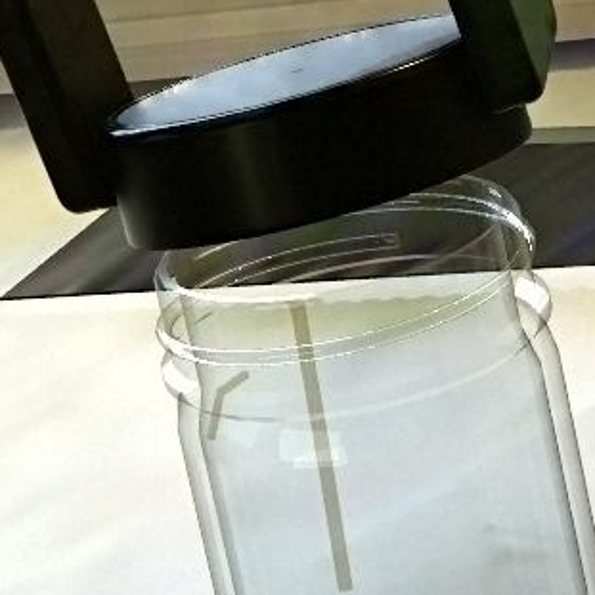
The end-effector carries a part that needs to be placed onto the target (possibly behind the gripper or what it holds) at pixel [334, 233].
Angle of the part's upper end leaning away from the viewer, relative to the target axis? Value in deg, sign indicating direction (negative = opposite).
9
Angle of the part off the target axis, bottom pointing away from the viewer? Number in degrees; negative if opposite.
-9
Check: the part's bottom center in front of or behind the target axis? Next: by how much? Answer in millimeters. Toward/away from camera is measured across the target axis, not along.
0 mm
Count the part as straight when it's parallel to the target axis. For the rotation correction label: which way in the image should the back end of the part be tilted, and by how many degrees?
Right, 4°
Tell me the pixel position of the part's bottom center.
[330, 186]
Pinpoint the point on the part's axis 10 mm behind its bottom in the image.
[308, 105]
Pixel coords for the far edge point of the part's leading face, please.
[326, 155]
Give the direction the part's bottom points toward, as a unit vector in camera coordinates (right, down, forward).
[0.27, 0.95, 0.15]
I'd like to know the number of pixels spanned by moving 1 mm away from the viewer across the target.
2.6
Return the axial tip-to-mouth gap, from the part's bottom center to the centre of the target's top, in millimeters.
6 mm
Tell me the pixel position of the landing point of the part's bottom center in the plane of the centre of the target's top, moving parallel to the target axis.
[339, 231]
